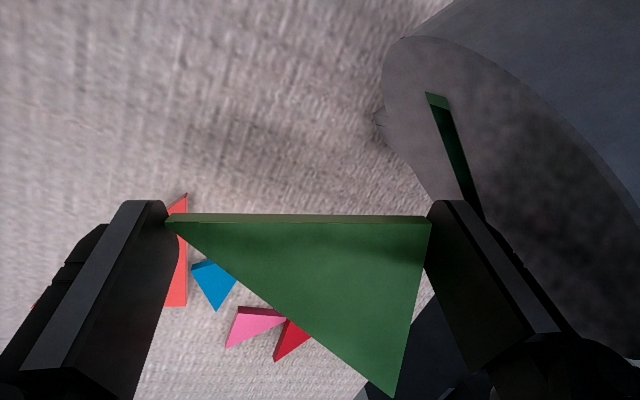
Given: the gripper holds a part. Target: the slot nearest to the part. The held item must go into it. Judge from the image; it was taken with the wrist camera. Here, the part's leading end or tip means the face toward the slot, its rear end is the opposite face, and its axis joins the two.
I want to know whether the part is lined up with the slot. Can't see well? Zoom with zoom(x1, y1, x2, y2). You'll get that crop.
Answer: zoom(250, 0, 600, 350)
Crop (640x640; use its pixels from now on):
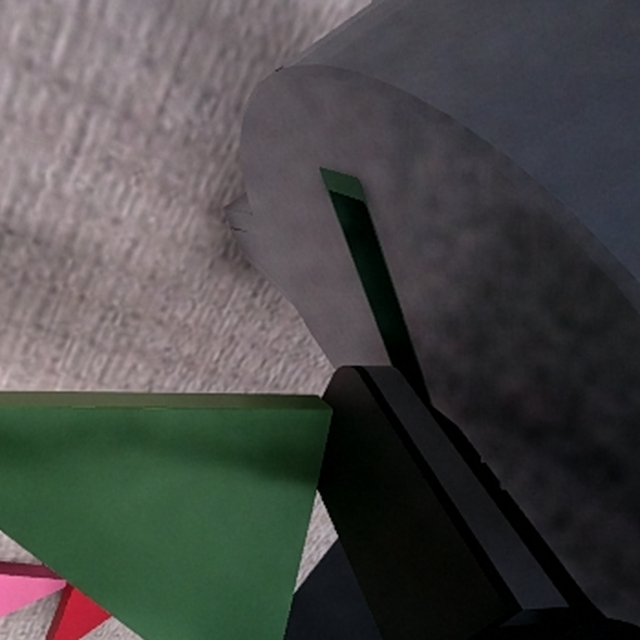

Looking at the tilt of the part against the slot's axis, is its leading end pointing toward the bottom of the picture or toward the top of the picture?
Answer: up

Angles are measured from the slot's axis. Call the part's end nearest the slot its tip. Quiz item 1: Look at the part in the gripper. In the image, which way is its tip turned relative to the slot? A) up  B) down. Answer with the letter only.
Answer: A

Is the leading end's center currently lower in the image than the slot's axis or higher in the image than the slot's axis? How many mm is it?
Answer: 0 mm

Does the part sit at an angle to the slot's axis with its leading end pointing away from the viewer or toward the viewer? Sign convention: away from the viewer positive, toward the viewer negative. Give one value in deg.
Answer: -4

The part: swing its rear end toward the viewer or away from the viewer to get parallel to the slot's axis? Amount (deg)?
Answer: 4° toward

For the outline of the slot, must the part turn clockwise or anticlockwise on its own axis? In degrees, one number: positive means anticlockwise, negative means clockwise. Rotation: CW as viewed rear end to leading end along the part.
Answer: -10

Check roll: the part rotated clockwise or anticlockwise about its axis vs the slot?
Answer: anticlockwise

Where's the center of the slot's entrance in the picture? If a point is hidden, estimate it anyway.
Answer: (400, 354)

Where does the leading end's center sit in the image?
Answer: (326, 402)

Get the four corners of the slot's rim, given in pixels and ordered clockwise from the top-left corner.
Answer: (328, 189), (365, 202), (455, 478), (423, 449)

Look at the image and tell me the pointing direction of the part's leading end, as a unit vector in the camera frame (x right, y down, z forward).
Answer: [0.75, -0.65, -0.15]

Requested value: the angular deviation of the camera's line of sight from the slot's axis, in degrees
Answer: 72

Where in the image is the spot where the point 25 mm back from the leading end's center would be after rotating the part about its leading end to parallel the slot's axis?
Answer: (194, 483)

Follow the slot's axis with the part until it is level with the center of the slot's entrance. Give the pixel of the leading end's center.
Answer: (400, 356)
